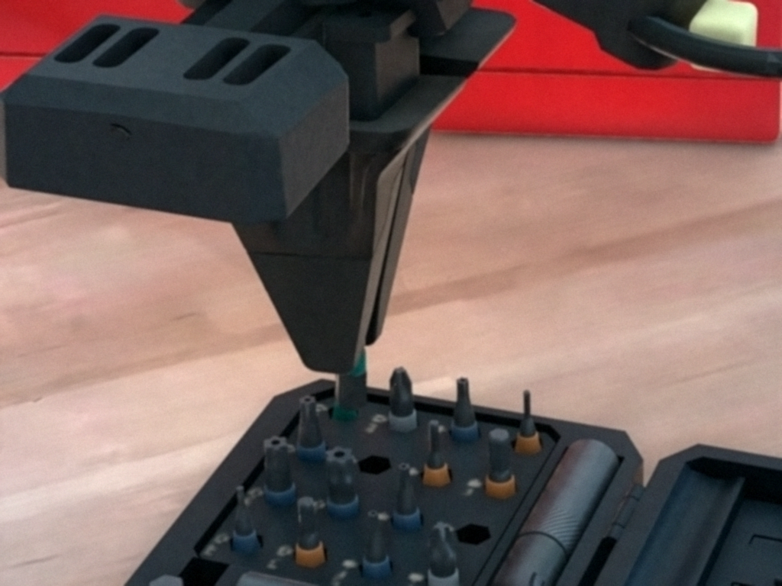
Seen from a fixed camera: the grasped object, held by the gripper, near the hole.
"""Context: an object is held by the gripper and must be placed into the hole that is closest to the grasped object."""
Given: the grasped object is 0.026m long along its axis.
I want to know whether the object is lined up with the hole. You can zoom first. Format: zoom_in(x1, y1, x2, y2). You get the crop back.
zoom_in(250, 310, 430, 490)
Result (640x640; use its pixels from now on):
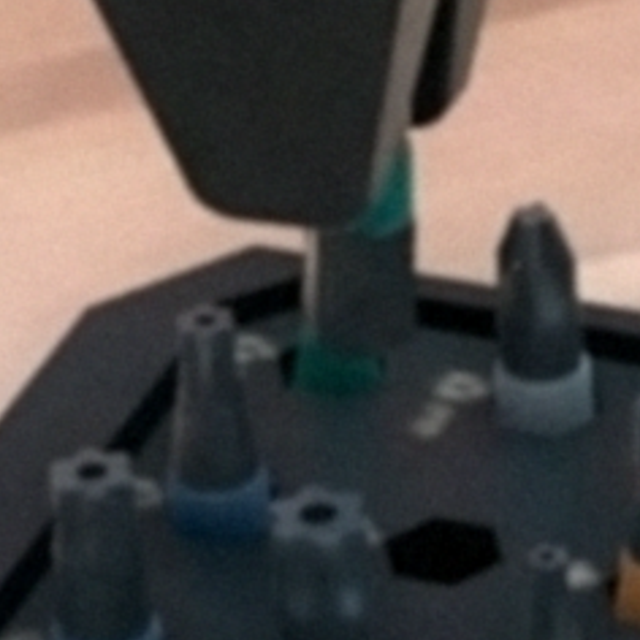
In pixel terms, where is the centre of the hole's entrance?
(443,551)
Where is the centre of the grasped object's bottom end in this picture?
(361,335)
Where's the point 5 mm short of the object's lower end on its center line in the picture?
(361,268)
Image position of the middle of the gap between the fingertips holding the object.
(310,138)
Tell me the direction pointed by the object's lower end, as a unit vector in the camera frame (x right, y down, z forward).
[-0.02, 0.86, 0.51]
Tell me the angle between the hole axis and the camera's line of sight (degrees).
56
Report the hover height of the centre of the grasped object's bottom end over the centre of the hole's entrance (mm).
13
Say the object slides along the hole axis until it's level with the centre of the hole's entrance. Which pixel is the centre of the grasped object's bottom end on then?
(373,513)
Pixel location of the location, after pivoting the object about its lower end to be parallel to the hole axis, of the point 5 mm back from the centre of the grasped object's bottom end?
(356,268)
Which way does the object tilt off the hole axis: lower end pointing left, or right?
left
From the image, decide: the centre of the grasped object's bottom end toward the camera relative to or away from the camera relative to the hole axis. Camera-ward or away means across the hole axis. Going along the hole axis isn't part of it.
away
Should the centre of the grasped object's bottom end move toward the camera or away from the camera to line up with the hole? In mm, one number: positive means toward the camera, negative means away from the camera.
5
